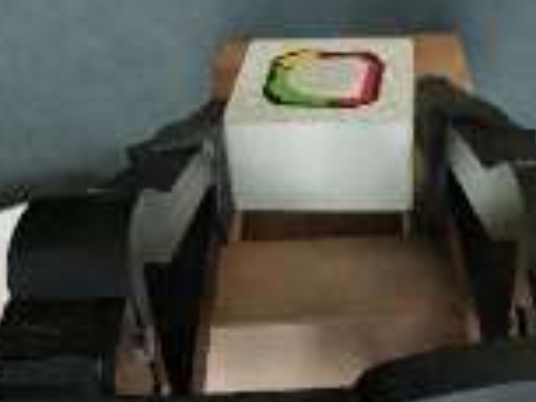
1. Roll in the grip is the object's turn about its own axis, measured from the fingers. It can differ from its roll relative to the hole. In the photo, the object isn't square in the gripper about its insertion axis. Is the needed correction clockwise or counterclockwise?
Counterclockwise
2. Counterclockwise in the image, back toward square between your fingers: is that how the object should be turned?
Yes
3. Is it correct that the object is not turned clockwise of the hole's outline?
No
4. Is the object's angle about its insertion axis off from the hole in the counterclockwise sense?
No.
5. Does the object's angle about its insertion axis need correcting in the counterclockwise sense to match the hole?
Yes.
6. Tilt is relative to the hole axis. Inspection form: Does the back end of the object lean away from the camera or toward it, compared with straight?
The back end leans 6° away from the camera.
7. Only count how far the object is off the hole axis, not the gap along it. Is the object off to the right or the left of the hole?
It's off to the right.
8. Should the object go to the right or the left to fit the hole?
It should go to the left.
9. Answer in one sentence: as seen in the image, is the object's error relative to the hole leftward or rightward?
Its error is rightward.
